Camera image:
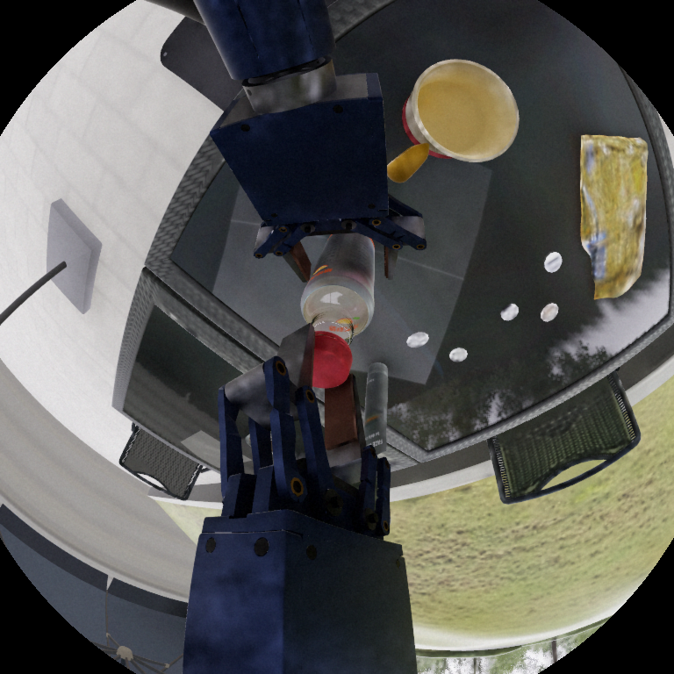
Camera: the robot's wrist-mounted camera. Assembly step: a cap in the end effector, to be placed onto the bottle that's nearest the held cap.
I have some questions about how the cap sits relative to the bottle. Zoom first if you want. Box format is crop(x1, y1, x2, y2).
crop(290, 280, 390, 380)
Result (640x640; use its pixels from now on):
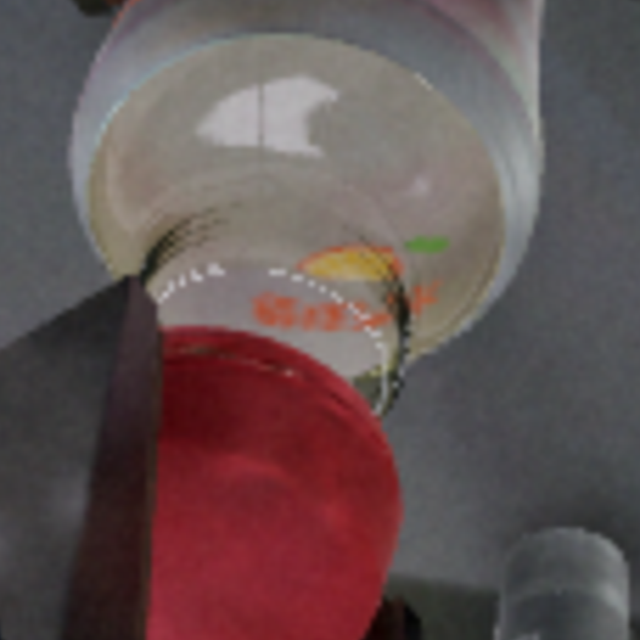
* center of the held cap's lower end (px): (219, 455)
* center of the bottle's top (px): (259, 371)
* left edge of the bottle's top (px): (125, 340)
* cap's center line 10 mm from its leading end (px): (203, 524)
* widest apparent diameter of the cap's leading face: 355 px
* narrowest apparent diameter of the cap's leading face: 251 px
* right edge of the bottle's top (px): (393, 402)
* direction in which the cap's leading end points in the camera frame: [0.12, -0.65, 0.75]
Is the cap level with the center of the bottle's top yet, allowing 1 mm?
no
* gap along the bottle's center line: 11.5 mm
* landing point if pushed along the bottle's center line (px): (236, 384)
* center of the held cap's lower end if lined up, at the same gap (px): (243, 442)
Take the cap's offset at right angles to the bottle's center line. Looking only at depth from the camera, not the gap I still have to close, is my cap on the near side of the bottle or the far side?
It's on the far side.
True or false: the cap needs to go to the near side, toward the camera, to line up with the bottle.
True
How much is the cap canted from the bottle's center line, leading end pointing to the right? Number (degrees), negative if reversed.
-0.2
